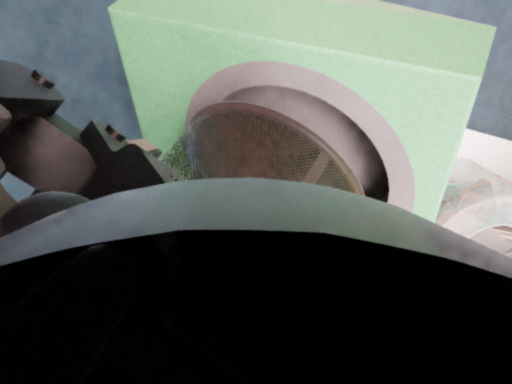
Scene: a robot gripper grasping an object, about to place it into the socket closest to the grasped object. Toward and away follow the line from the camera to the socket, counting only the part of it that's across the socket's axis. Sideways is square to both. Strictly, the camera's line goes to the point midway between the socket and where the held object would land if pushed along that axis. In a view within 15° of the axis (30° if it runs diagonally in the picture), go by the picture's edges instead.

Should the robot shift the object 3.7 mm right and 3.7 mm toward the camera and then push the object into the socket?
No. That move goes the wrong way. Tilt the object's tail end 7 degrees toward the camera, pivoting on its leading end. Shift the object 3.7 mm right and 3.7 mm away from the camera. Then push it straight in.
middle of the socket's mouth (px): (289, 172)
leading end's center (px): (272, 184)
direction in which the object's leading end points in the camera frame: [0.50, -0.69, 0.52]
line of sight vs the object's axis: 57 degrees
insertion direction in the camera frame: [0.44, -0.65, 0.62]
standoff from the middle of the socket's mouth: 13.9 mm
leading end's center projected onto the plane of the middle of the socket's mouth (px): (285, 163)
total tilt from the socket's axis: 7 degrees
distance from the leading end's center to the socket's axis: 5.2 mm
